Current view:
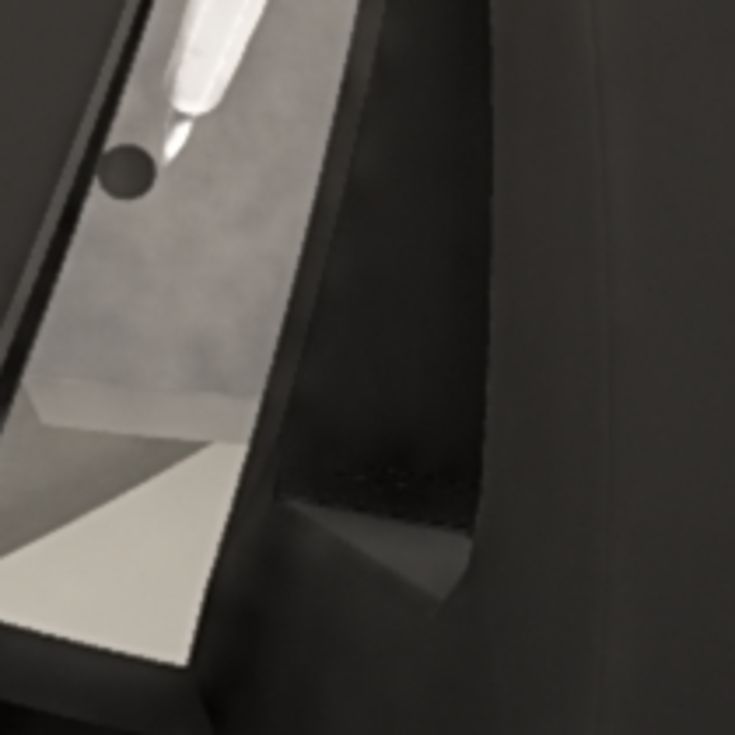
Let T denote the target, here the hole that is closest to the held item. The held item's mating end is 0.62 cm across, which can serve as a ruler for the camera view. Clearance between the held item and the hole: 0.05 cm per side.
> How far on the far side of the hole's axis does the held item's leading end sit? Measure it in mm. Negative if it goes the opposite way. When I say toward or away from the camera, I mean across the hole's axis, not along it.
-1.4
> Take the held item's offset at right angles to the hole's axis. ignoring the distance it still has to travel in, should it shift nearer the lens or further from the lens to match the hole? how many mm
further from the lens, 1.4 mm
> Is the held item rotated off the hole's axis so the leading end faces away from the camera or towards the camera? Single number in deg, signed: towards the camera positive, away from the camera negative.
4
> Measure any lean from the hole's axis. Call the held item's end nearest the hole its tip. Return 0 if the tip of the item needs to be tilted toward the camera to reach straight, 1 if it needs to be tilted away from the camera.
1
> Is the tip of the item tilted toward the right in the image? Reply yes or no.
no
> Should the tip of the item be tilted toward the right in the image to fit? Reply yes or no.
yes
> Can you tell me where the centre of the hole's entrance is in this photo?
(126, 172)
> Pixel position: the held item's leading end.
(168, 148)
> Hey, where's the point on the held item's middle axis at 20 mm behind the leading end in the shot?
(198, 72)
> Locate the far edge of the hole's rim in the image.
(129, 143)
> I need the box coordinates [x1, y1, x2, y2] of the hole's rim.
[96, 143, 156, 200]
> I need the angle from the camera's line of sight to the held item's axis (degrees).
23
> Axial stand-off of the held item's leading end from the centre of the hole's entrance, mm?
15.2 mm
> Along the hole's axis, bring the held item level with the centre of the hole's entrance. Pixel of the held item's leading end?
(162, 186)
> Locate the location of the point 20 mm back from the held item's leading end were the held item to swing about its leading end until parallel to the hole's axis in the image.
(178, 84)
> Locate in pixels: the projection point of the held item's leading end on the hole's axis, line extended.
(129, 132)
